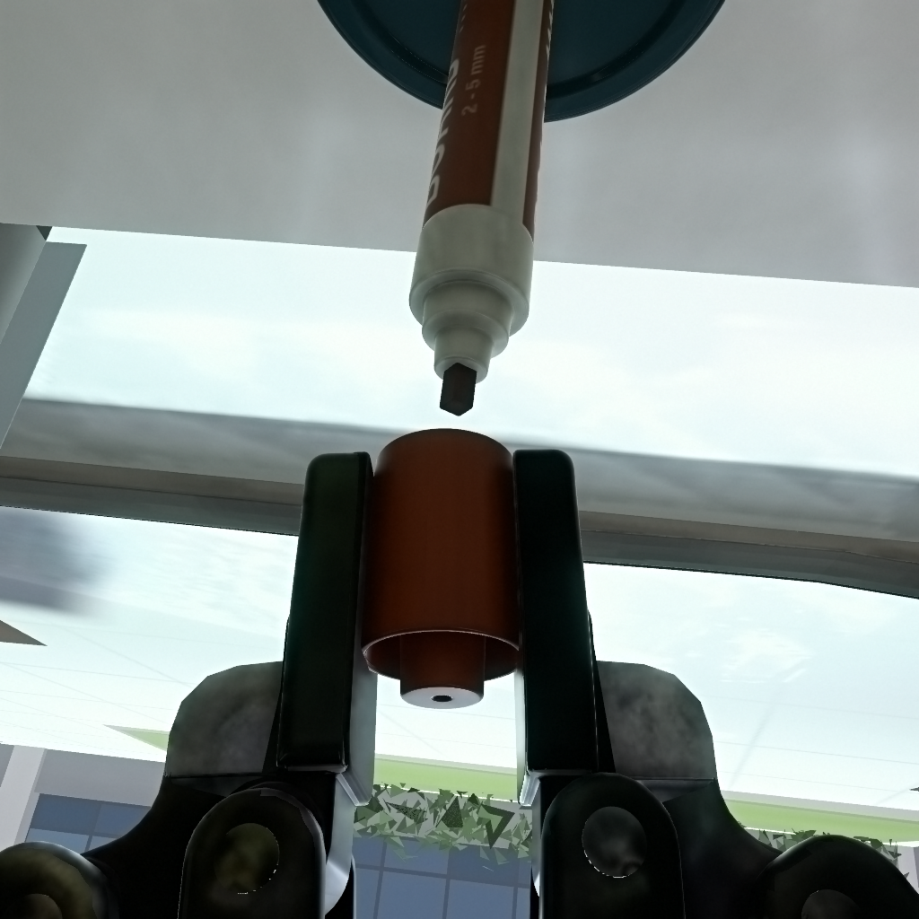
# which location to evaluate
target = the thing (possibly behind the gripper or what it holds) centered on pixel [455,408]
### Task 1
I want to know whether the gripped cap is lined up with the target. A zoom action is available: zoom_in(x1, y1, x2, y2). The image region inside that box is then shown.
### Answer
zoom_in(270, 340, 630, 700)
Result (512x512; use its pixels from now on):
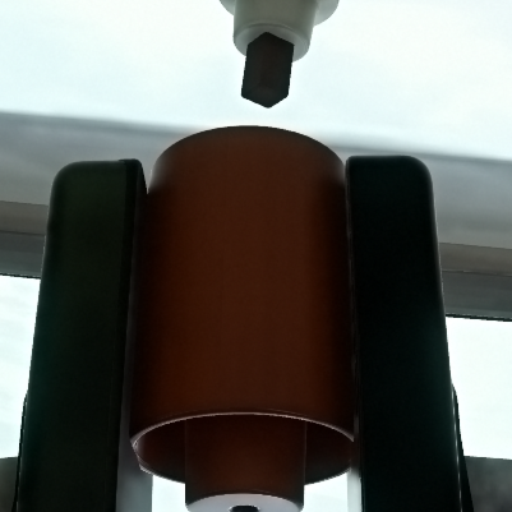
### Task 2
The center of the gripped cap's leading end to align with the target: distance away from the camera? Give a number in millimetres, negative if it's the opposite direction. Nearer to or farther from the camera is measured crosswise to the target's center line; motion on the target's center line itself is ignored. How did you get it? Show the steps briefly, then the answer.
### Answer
Leading end at (249, 179), target at (264, 97)
Gap along the axis ≈ 9.8 mm
Pushed straight on, it lands at (261, 88)
Its miss has a component of 8.1 px nearer to the camera
Scale that way ≈ 5.36 px/mm
Offset = 8.1 / 5.36 = 1.5 mm
=> +1.5
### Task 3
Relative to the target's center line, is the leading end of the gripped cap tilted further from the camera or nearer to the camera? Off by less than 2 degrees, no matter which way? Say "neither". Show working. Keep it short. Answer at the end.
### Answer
If it were straight, the gripped cap would be seen about 63° from end-on
It's seen about 58° from end-on
Its tail end leans 63 - 58 = 5° nearer to the camera, so its leading end points further from the camera
=> Further
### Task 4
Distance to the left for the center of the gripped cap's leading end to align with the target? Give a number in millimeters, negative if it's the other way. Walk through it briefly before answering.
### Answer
Leading end at (249, 179), target at (264, 97)
Gap along the axis ≈ 9.8 mm
Pushed straight on, it lands at (261, 88)
Its miss has a component of 3.8 px to the left
Scale that way ≈ 10.42 px/mm
Offset = 3.8 / 10.42 = 0.4 mm
=> -0.4
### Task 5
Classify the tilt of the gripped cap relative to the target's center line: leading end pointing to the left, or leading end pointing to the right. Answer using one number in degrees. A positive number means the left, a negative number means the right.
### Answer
+6
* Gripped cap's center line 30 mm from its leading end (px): (244, 507)
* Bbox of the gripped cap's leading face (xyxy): [149, 123, 348, 228]
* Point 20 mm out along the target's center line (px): (239, 290)
